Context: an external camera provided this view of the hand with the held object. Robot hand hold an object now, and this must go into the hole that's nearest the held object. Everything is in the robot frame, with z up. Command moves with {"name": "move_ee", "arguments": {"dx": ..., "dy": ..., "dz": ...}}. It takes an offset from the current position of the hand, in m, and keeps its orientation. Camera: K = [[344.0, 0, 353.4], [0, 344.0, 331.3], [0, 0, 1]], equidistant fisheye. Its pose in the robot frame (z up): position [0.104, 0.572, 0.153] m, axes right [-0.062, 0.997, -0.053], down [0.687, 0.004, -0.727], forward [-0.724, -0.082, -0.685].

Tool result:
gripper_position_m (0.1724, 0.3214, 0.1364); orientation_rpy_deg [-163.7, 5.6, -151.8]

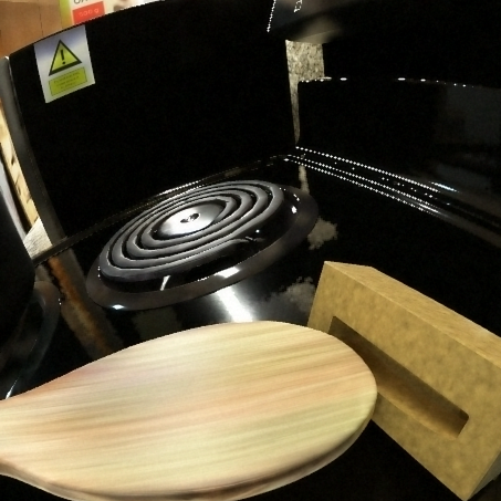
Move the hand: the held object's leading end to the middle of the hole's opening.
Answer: {"name": "move_ee", "arguments": {"dx": 0.0022, "dy": 0.0059, "dz": -0.0013}}
